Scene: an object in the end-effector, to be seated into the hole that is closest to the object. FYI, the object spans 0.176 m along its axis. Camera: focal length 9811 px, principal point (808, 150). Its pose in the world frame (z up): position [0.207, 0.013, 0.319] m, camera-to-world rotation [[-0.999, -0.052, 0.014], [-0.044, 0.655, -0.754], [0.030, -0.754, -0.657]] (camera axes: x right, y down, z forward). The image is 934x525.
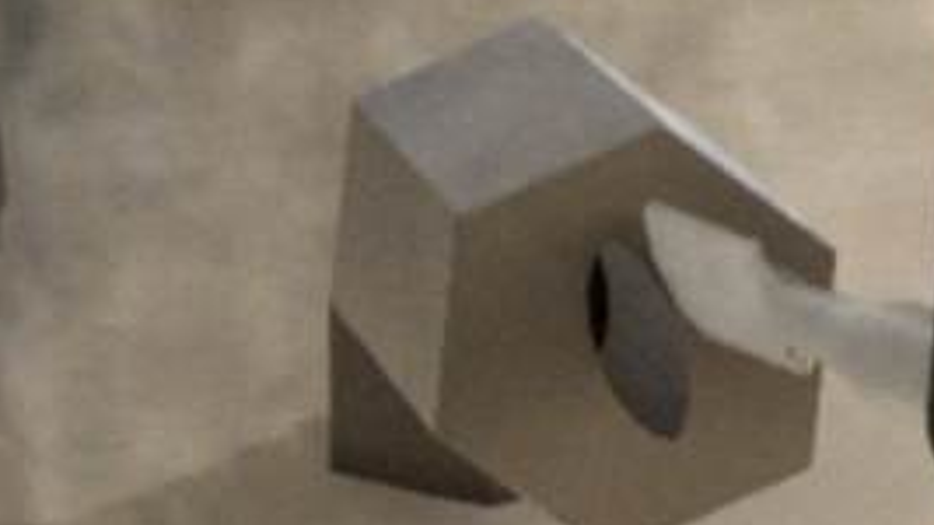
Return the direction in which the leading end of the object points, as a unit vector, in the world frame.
[0.19, -0.77, -0.61]
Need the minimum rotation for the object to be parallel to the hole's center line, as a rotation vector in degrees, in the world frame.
[-4, 0, -1]
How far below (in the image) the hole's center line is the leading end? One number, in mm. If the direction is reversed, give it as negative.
-3.5
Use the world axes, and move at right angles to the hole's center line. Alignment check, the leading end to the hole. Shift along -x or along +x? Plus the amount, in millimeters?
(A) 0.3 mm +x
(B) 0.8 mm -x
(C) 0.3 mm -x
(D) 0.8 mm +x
D
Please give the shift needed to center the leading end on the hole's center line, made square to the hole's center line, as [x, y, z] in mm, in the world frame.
[0.8, 2.1, -2.8]
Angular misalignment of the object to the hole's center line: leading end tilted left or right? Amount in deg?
1° left
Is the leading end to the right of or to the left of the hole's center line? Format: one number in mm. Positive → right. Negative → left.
+1.0
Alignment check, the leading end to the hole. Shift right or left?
Left
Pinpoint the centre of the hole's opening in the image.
(638, 342)
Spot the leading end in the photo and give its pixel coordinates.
(662, 261)
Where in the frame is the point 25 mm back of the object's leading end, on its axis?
(764, 301)
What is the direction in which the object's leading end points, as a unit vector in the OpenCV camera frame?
[-0.18, -0.05, 0.98]
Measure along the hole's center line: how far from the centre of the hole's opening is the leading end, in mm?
Unclear from nearly end-on: about 0 to 23 mm. A side view would help.
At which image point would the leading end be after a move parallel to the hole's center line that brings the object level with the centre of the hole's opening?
(661, 260)
